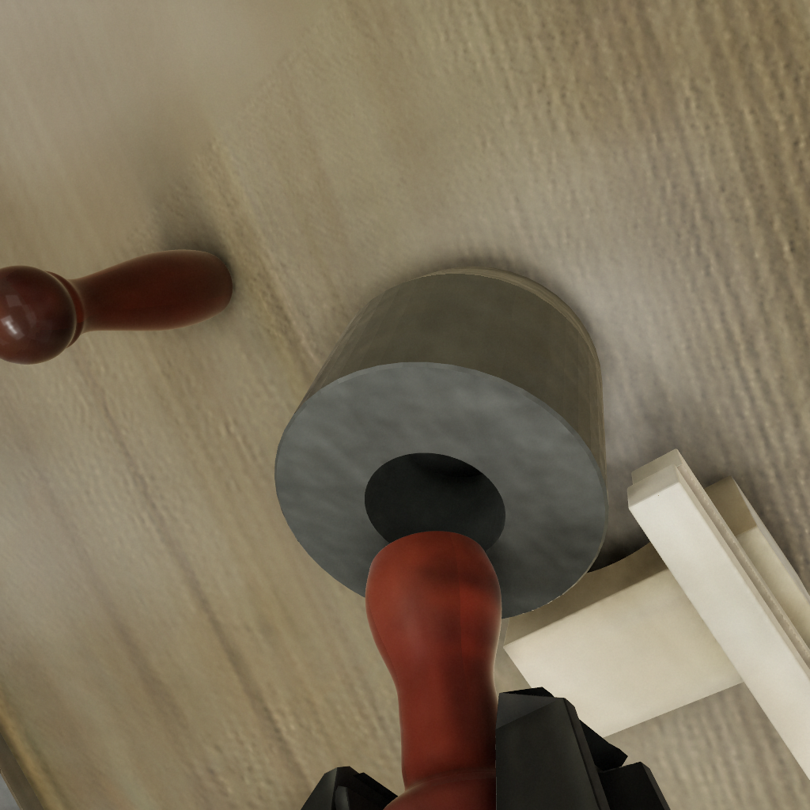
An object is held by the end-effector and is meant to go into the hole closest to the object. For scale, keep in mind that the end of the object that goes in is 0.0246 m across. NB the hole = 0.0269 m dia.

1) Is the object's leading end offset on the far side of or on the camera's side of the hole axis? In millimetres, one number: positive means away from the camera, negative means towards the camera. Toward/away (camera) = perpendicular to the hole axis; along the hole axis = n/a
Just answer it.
9
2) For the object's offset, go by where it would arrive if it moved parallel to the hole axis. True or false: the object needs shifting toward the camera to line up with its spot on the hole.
True
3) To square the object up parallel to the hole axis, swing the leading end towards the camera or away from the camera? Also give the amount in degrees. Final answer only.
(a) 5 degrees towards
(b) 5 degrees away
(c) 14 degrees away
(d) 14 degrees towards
b
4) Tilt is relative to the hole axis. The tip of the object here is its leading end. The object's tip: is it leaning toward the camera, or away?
toward
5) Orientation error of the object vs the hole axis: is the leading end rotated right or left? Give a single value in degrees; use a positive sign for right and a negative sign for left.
-18
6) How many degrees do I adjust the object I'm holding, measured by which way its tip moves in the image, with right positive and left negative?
18°
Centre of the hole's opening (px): [433, 510]
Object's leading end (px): [428, 566]
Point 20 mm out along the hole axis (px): [413, 590]
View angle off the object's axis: 55 degrees
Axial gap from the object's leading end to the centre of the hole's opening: 6 mm
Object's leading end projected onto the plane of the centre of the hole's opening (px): [433, 545]
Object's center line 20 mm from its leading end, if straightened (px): [407, 654]
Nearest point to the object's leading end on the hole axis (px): [428, 531]
